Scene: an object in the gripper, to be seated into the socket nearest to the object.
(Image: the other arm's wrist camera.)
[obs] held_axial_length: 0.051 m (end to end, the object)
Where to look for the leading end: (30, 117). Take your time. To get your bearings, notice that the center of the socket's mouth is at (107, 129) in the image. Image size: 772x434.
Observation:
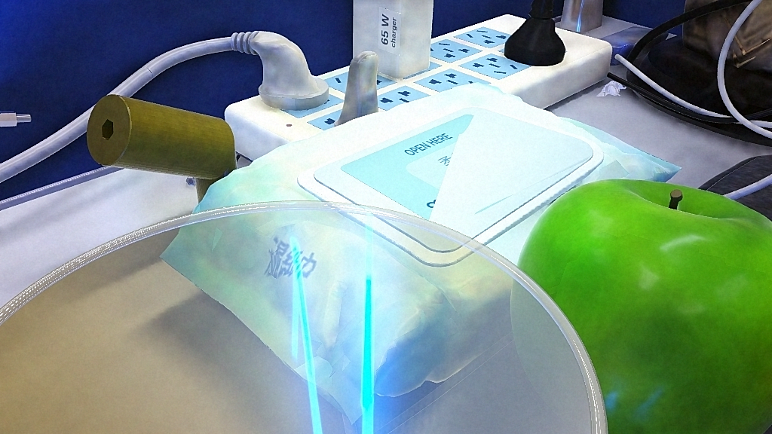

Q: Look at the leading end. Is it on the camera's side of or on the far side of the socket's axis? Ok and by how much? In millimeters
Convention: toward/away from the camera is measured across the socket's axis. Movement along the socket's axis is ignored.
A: 5 mm to the camera's side
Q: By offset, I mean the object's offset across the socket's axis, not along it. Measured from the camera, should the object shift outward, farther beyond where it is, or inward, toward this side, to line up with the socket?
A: Outward
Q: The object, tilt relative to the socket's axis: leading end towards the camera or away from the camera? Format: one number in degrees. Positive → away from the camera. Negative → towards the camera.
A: -12
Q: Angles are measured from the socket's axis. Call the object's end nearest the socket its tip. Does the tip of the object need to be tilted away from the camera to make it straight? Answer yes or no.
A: yes
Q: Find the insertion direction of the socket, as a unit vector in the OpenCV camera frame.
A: [0.56, 0.06, 0.83]
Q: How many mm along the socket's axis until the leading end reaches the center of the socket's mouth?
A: 34 mm
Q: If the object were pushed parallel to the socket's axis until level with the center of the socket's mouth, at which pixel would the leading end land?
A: (114, 132)
